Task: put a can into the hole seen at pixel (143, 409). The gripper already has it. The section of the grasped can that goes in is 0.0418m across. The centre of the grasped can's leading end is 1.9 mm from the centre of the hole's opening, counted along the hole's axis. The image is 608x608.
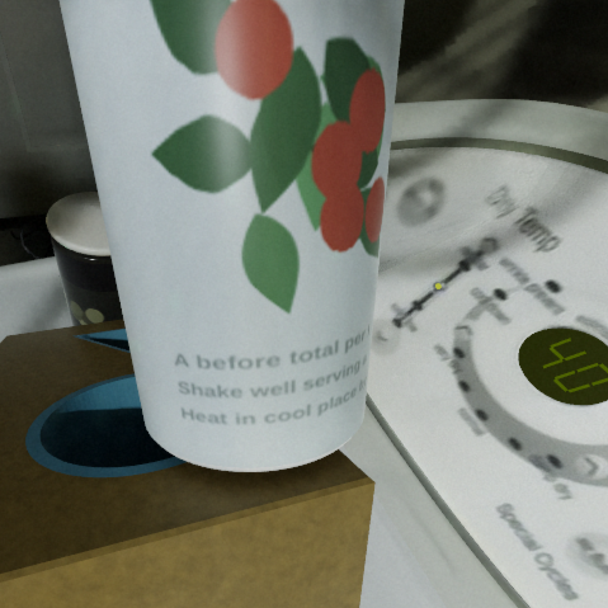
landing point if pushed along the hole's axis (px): (251, 420)
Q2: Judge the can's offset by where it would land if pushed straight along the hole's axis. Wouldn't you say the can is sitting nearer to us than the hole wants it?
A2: Yes
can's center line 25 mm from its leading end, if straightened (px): (244, 280)
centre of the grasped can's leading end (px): (250, 412)
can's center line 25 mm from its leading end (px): (245, 280)
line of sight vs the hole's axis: 64.7 degrees
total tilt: 0.6 degrees
